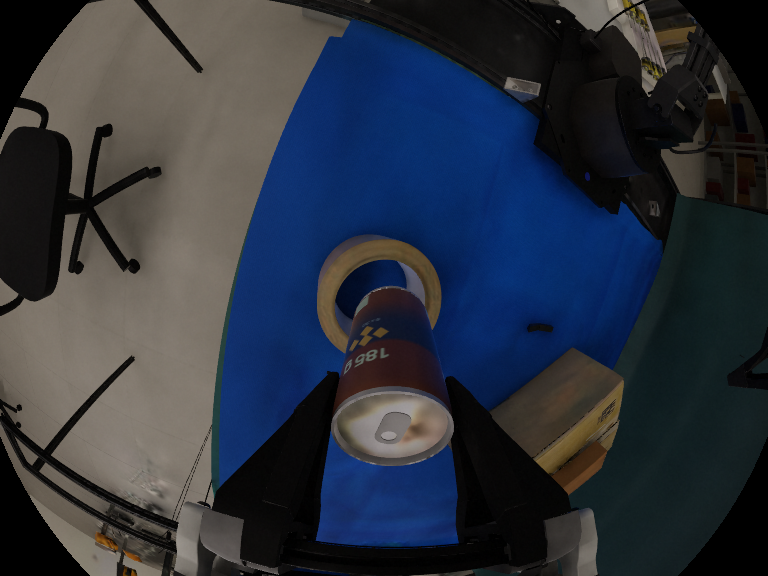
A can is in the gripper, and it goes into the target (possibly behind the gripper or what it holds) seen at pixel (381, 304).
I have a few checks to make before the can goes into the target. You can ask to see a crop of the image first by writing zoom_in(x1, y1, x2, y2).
zoom_in(240, 180, 570, 510)
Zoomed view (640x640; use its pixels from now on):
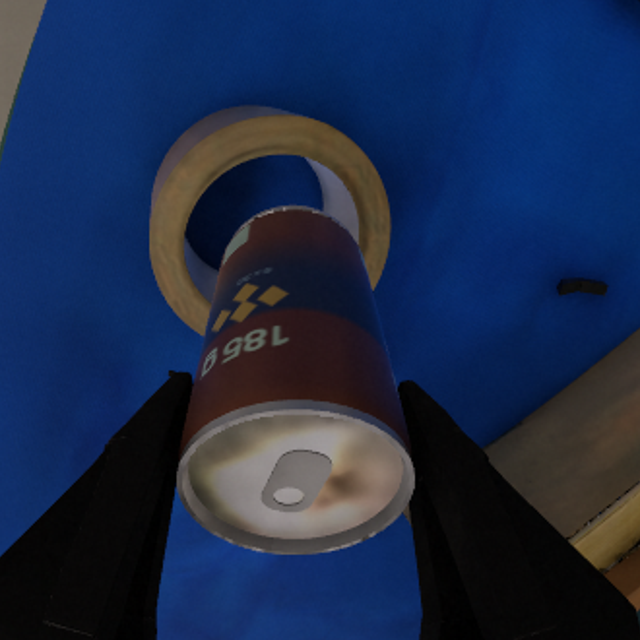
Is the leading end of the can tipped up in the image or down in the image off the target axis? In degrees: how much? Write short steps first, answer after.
Leading end at [292, 268]
50 mm back along its center line: [294, 350]
If it were straight, that would be at [335, 330]
The difference has a component of 18.2 px down in the image
At about 3.02 px/mm, that's 18.2 / 3.02 = 6.0 mm
Its rear end leans asin(6.0 / 50) = 7° that way, so its leading end points up in the image
Final answer: Up, 7°
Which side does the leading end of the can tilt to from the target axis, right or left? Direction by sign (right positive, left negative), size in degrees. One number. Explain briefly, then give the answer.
Leading end at [292, 268]
50 mm back along its center line: [294, 350]
If it were straight, that would be at [335, 330]
The difference has a component of 39.0 px left
At about 3.36 px/mm, that's 39.0 / 3.36 = 11.6 mm
Its rear end leans asin(11.6 / 50) = 13° that way, so its leading end points right
Final answer: 13
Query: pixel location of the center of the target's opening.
[274, 241]
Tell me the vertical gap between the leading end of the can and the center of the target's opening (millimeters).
33.9 mm
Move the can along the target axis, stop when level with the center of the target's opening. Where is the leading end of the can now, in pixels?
[273, 240]
